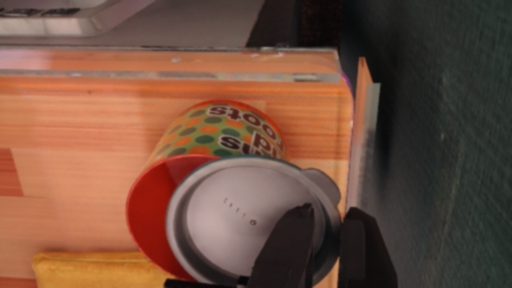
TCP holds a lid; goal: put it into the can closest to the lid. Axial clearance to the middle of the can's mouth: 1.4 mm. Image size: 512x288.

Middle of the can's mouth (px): (204, 225)
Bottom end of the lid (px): (254, 224)
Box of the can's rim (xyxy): [128, 156, 283, 284]
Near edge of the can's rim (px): (219, 159)
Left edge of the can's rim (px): (127, 205)
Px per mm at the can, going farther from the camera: 2.0
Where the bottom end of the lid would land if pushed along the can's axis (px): (254, 222)

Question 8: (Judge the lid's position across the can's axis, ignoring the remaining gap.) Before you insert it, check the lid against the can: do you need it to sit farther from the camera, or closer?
Farther

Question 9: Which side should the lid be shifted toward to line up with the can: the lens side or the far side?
the far side
